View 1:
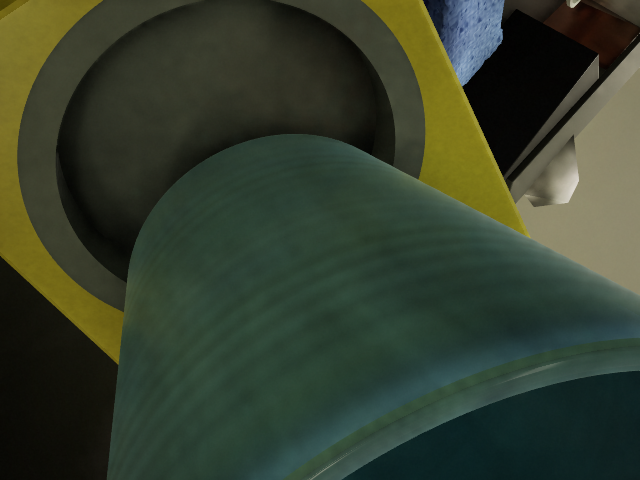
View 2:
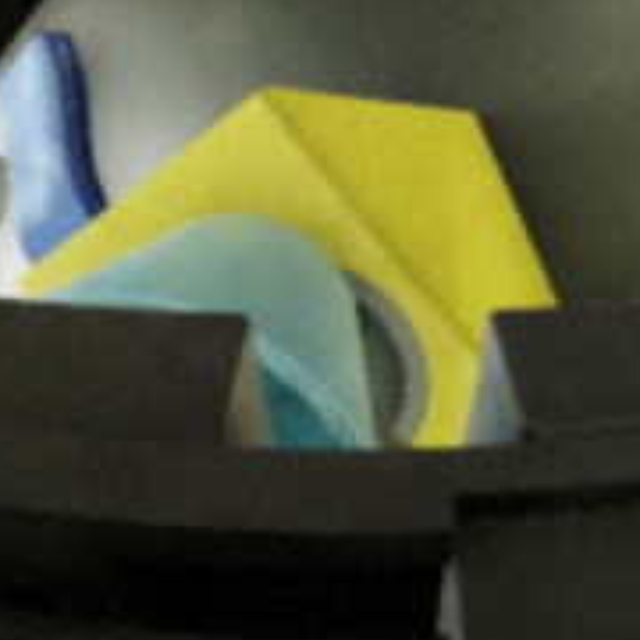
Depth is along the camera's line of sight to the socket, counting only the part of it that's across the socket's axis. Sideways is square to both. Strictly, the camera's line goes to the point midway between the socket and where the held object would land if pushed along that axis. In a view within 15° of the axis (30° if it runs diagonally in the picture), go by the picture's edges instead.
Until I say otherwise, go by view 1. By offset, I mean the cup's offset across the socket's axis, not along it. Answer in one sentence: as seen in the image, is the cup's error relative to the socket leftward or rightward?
Its error is rightward.

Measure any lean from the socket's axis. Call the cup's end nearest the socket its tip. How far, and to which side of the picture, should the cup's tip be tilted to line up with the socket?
5° to the right

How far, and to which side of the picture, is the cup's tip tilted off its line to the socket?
5° to the left

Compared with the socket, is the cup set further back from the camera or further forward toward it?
Further back

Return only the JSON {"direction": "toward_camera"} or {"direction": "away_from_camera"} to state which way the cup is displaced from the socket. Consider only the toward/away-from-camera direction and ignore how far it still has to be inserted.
{"direction": "away_from_camera"}

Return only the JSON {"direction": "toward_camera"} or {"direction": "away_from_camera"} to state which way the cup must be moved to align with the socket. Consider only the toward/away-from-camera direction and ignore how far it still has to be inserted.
{"direction": "toward_camera"}

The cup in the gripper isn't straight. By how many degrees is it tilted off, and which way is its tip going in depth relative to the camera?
4°, tip away from the camera

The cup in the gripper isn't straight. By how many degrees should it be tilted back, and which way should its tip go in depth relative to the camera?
4°, tip toward the camera

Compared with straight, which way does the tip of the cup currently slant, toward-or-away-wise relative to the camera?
Away from the camera
